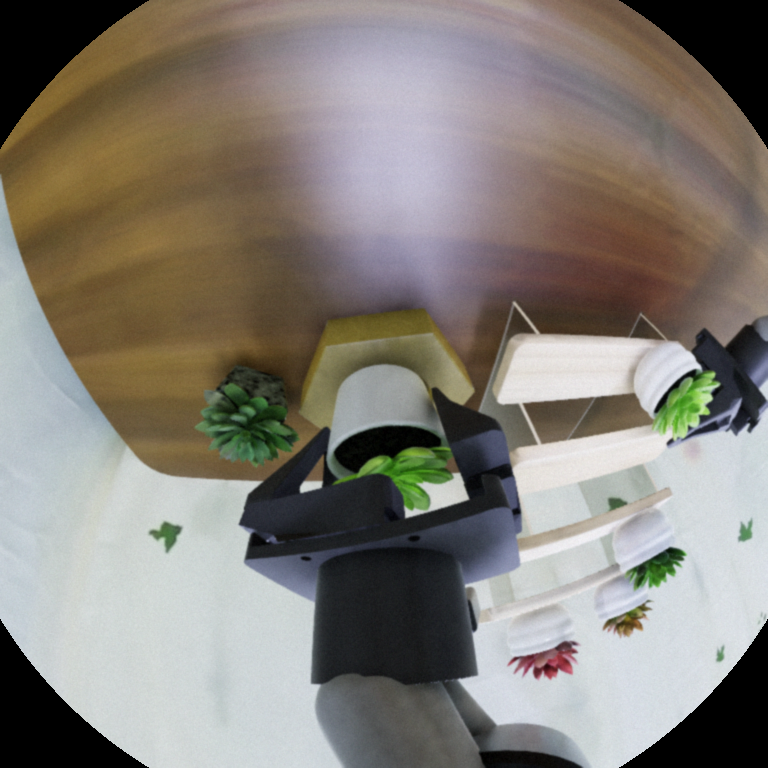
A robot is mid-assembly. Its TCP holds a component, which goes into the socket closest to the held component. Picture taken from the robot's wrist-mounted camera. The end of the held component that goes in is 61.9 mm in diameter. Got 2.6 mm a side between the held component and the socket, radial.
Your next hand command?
Shift the component 3.3 mm right and 19.2 mm away from the camera. Then push it straight in.

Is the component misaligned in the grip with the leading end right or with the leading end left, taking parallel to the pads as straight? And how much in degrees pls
Right, 1.0°

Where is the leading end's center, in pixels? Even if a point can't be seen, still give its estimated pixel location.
(381, 396)

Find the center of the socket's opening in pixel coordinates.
(387, 403)

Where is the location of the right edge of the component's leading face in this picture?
(425, 391)

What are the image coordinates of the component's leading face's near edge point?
(377, 363)

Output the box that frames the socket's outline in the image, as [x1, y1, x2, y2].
[342, 369, 432, 431]

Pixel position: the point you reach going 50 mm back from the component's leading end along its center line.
(389, 460)

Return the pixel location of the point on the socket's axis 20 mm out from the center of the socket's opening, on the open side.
(390, 424)

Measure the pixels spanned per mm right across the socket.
1.4

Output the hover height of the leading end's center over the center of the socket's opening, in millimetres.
10.7 mm

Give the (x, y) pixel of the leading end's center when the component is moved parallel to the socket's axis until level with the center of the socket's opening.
(380, 385)

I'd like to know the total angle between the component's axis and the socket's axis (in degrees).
0.4°
